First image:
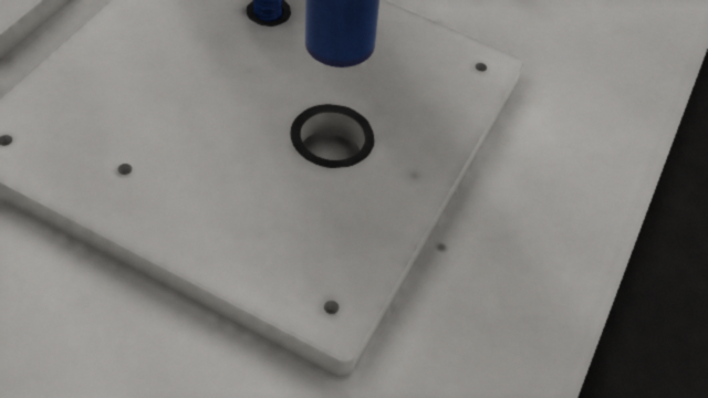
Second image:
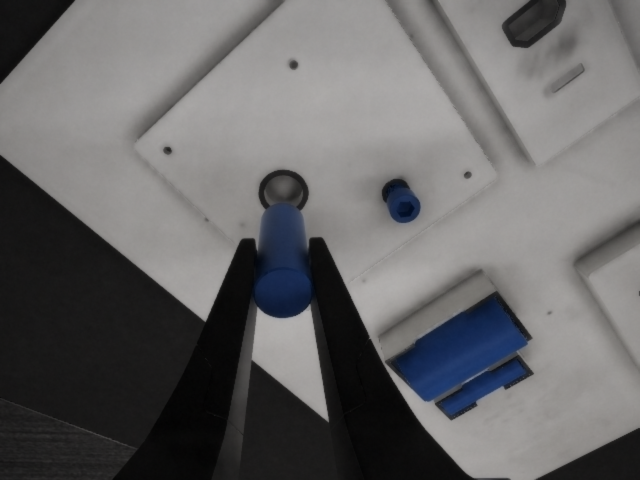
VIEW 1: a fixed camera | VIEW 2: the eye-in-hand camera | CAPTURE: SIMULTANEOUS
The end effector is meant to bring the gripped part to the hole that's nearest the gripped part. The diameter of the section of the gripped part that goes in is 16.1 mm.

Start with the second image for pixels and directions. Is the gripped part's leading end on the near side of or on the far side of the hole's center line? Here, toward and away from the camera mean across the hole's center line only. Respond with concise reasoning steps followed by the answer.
The second image: leading end at (282, 222), hole at (283, 193)
The first image: leading end at (340, 44), hole at (332, 135)
Let g be the gap along the axis, d the offset away from the second image's camera, and s the offset to the right in the second image
s ≈ -0.2 mm
In the second image it looks 10.6 mm out along the axis: 0.37 g + 0.93 d = 10.6
In the first image it looks 20.7 mm out along the axis: 0.66 g + 0.32 d + 0.68 s = 20.7
Solving: g = 32.3 mm, d = -1.4 mm
So: near side
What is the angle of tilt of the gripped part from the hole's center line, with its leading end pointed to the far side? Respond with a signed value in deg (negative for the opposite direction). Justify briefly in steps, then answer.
Leading end at (282, 222)
50 mm back along its center line: (284, 293)
If it were straight, that would be at (280, 302)
The difference has a component of 9.0 px to the near side
At about 3.06 px/mm, that's 9.0 / 3.06 = 2.9 mm
Its back end leans asin(2.9 / 50) = 3° that way, so its leading end points to the far side
So: 3
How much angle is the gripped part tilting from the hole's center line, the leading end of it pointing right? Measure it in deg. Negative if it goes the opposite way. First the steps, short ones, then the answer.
Leading end at (282, 222)
50 mm back along its center line: (284, 293)
If it were straight, that would be at (280, 302)
The difference has a component of 4.0 px right
At about 3.73 px/mm, that's 4.0 / 3.73 = 1.1 mm
Its back end leans asin(1.1 / 50) = 1° that way, so its leading end points left
So: -1
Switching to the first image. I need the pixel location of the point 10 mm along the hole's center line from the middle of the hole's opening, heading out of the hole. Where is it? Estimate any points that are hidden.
(336, 108)
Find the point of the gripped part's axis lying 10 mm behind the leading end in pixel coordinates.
(341, 9)
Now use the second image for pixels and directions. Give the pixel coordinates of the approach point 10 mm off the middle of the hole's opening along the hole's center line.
(283, 202)
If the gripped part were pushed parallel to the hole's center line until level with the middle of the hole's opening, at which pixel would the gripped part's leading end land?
(283, 190)
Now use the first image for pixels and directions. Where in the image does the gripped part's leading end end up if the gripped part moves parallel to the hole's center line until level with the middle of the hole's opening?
(327, 136)
